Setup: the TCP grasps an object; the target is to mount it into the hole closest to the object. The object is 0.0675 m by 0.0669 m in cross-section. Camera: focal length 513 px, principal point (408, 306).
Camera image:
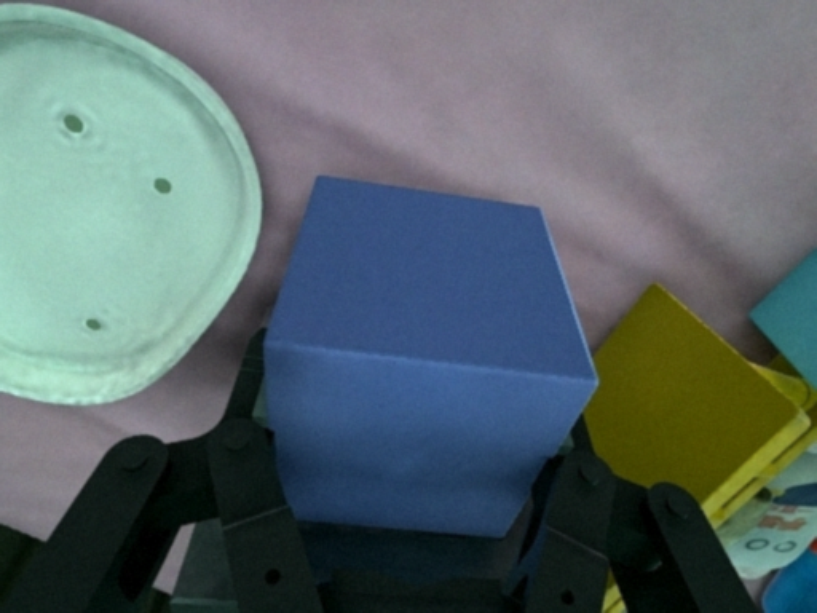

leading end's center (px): (394, 429)
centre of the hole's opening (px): (390, 437)
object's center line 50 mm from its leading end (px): (419, 322)
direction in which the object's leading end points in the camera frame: [-0.15, 0.74, 0.66]
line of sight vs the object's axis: 35 degrees
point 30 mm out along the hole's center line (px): (403, 374)
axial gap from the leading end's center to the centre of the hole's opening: 5.1 mm
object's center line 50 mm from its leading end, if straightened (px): (420, 311)
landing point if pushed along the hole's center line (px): (392, 439)
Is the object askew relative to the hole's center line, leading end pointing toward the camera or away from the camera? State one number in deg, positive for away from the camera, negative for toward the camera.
+5
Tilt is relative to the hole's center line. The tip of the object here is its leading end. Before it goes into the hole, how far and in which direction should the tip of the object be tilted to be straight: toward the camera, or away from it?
5° toward the camera
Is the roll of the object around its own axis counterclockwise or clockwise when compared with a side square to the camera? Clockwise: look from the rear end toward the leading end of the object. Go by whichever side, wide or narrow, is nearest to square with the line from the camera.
counterclockwise
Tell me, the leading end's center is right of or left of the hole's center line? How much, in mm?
right, 0.8 mm
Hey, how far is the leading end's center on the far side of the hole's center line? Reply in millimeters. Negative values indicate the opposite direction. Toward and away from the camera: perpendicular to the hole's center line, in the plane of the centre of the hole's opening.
-0.4
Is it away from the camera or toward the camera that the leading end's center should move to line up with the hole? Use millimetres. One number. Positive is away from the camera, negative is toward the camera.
+0.4
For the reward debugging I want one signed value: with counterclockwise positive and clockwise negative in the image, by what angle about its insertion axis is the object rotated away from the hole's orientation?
-2°
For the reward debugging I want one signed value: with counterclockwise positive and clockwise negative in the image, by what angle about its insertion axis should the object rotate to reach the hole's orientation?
2°
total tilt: 6 degrees
